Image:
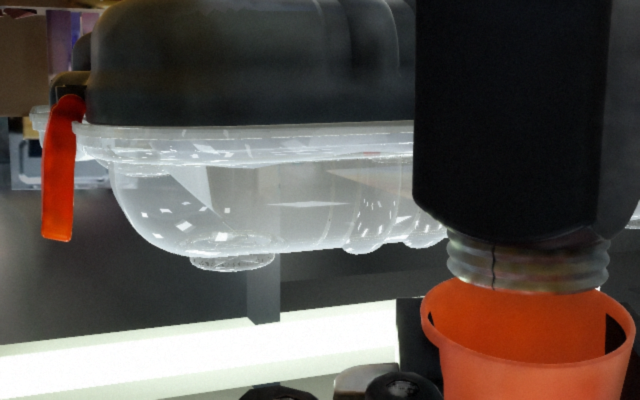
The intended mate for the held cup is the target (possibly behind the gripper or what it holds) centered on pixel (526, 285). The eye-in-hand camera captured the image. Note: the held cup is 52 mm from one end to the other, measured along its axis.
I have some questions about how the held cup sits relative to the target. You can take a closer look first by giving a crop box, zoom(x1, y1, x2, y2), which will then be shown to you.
zoom(330, 90, 640, 400)
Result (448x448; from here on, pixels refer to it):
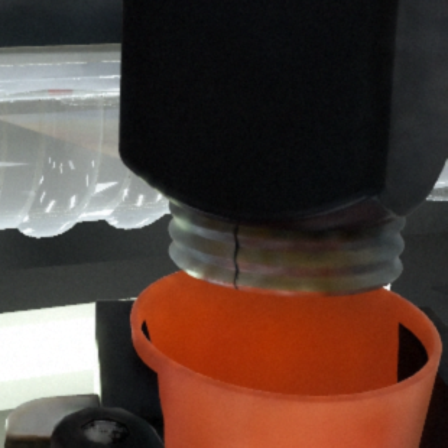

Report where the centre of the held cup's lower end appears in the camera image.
(281, 317)

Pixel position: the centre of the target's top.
(283, 282)

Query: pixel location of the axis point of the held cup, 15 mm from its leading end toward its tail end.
(275, 415)

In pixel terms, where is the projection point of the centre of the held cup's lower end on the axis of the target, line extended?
(282, 311)

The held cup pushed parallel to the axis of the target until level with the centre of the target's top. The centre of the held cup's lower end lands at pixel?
(282, 289)

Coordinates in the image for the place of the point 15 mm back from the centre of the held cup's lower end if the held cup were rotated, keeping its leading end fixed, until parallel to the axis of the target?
(276, 422)

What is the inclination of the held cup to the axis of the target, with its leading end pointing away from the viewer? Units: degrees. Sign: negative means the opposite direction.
-8

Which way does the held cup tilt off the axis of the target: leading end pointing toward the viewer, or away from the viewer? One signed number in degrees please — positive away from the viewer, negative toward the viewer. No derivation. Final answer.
-8

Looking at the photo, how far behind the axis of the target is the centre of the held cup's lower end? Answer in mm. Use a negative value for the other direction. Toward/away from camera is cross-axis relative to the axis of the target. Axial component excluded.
-3.1

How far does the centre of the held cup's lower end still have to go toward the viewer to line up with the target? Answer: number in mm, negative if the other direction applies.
-3.1
